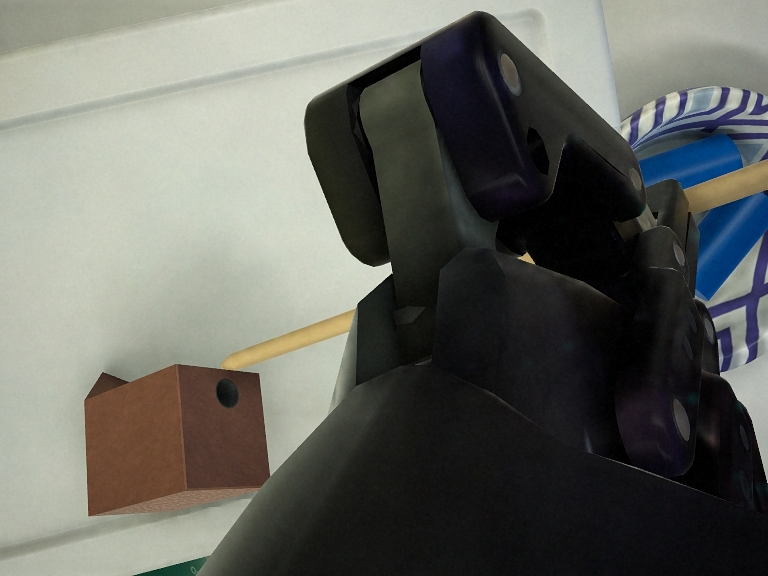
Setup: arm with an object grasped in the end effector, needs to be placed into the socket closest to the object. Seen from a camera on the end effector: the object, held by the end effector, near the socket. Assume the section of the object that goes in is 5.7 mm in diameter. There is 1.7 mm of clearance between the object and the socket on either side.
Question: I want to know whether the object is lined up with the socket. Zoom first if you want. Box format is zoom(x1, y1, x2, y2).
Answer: zoom(180, 310, 320, 450)
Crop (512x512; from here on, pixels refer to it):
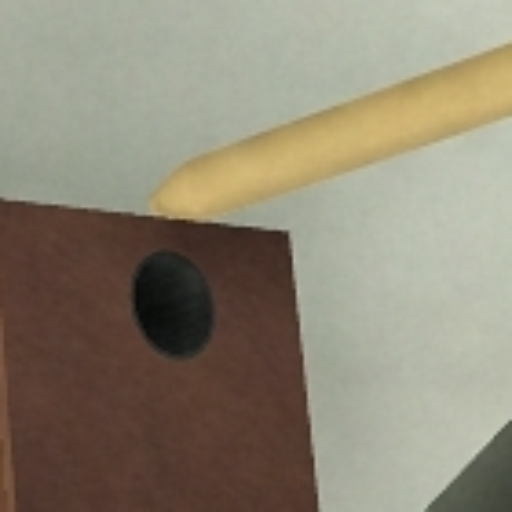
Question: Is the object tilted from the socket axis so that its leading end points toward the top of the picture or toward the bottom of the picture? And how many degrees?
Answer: up, 1 deg
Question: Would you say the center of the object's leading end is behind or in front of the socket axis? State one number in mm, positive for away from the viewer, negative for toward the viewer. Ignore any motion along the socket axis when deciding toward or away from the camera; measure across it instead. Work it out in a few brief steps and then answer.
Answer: Leading end at (156, 204), socket at (173, 305)
Gap along the axis ≈ 5.8 mm
Pushed straight in, it lands at (111, 221)
Its miss has a component of 29.9 px toward the viewer
Scale that way ≈ 8.29 px/mm
Offset = 29.9 / 8.29 = 3.6 mm
Final answer: -3.6
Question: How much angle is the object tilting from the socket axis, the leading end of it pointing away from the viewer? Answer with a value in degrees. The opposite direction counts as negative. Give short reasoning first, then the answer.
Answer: If it were straight, the object would be seen about 45° from end-on
It's seen about 48° from end-on
Its rear end leans 48 - 45 = 3° away from the viewer, so its leading end points toward the viewer
Final answer: -3
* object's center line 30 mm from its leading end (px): (418, 112)
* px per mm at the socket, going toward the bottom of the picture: 11.3
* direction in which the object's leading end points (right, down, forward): [-0.82, 0.30, 0.50]
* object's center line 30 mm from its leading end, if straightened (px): (405, 109)
